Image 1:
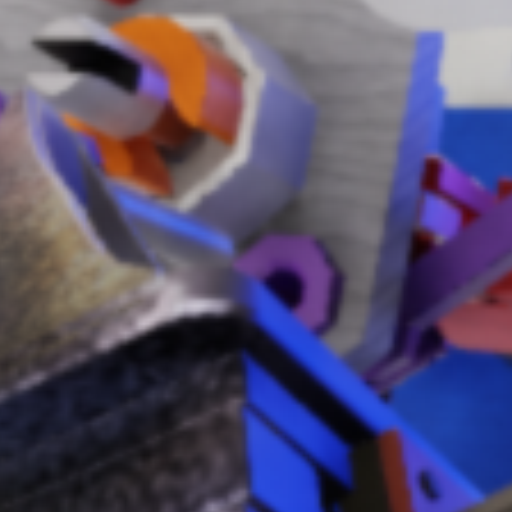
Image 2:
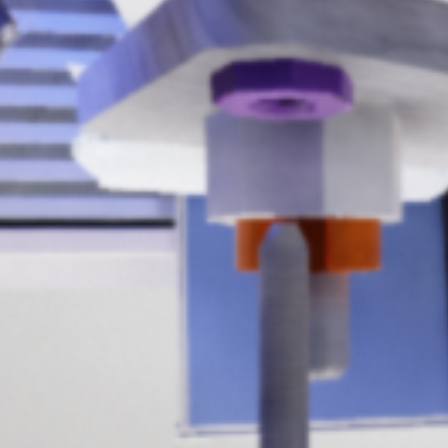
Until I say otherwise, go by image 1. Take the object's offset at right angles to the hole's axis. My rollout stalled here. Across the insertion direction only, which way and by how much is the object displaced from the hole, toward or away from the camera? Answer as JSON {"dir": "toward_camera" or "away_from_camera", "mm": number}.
{"dir": "away_from_camera", "mm": 1}
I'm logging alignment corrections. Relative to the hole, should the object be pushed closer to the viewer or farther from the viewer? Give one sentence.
It should be pushed closer to the viewer.
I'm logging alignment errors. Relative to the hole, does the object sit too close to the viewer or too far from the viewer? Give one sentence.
It sits too far from the viewer.
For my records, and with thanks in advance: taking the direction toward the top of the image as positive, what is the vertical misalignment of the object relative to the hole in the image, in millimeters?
+2 mm
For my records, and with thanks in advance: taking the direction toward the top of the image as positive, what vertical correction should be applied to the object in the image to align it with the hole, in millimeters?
-2 mm
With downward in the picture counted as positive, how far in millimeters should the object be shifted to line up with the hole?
+2 mm
